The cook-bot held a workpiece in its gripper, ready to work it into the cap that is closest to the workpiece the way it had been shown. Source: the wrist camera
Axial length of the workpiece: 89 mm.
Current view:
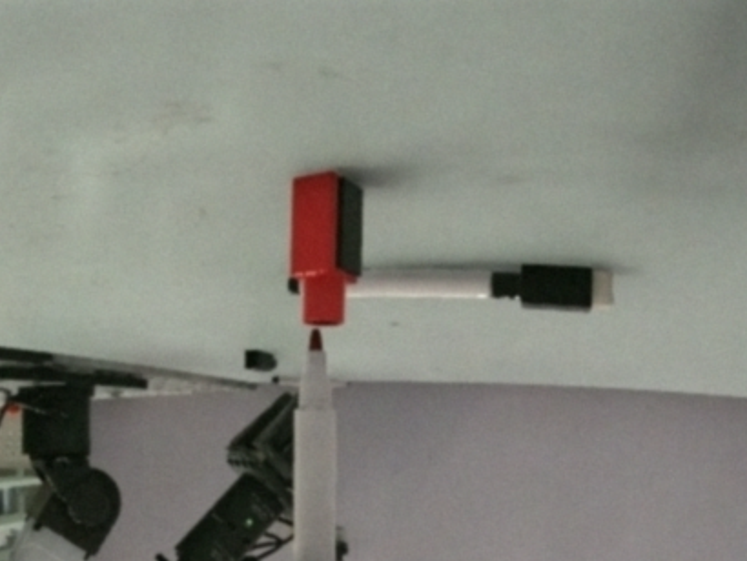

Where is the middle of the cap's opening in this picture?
(323, 323)
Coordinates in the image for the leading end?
(315, 328)
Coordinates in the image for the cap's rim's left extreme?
(306, 322)
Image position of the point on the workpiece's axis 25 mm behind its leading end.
(315, 440)
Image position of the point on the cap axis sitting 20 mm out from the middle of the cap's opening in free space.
(321, 413)
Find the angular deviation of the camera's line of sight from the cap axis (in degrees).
80°
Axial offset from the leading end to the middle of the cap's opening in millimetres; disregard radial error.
0.8 mm
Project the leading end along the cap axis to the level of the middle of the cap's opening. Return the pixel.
(315, 325)
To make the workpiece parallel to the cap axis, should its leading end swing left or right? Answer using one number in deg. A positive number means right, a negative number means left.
1
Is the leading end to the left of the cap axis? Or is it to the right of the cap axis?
Left
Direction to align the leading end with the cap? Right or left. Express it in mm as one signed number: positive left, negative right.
-1.7
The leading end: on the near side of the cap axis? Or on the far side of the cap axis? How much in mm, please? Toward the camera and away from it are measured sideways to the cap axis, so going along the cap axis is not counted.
Unclear from this view: probably between 2.0 mm to the near side and 8.0 mm to the far side. A closer look or another angle would help.
